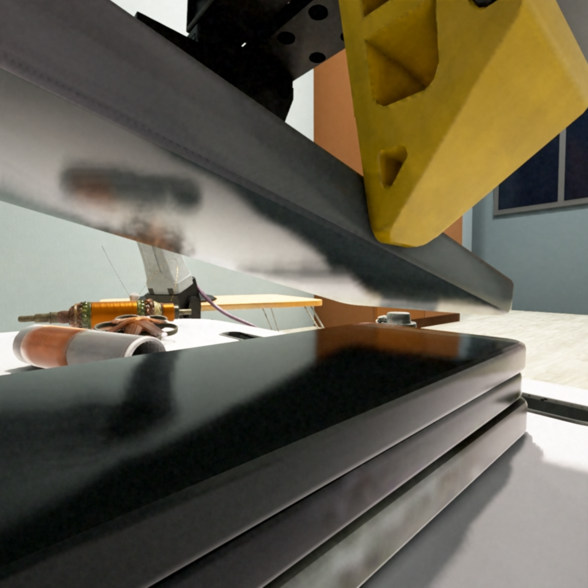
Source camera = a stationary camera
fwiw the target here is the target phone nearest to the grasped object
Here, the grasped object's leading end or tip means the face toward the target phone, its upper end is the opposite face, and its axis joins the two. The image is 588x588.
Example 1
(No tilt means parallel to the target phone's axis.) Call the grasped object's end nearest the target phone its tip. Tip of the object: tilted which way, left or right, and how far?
11° to the left

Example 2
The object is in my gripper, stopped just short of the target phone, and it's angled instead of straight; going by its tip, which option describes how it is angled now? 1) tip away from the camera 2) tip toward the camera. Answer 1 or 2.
2

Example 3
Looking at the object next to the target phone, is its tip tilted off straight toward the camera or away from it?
Its tip is tilted off toward the camera.

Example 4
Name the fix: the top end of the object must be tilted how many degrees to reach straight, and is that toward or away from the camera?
9 degrees toward the camera

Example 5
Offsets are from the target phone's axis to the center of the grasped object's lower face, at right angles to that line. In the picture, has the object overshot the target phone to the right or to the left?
It has overshot to the left.

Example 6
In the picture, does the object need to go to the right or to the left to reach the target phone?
It needs to go to the right.

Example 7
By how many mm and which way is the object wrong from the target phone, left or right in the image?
6 mm left
